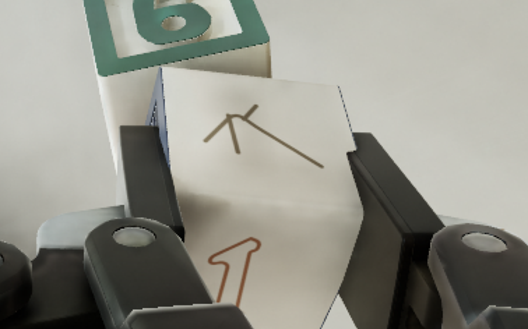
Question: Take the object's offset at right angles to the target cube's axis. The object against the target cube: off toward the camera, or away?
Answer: away
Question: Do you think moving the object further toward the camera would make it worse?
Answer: No
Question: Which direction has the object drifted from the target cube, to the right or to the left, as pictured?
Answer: It has drifted to the right.
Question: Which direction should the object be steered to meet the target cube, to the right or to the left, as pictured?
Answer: It should be steered to the left.
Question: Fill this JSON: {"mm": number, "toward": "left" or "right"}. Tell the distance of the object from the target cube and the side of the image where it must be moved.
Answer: {"mm": 5, "toward": "left"}
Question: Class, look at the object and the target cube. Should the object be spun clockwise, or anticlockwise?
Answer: anticlockwise
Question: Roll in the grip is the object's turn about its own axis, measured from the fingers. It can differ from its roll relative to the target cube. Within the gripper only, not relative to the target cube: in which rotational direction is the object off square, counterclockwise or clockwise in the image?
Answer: Clockwise
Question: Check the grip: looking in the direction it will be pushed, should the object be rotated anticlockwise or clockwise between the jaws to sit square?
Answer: It should be rotated anticlockwise between the jaws.
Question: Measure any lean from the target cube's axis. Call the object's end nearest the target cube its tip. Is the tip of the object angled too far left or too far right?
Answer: Too far right
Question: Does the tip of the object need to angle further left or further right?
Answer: Further left
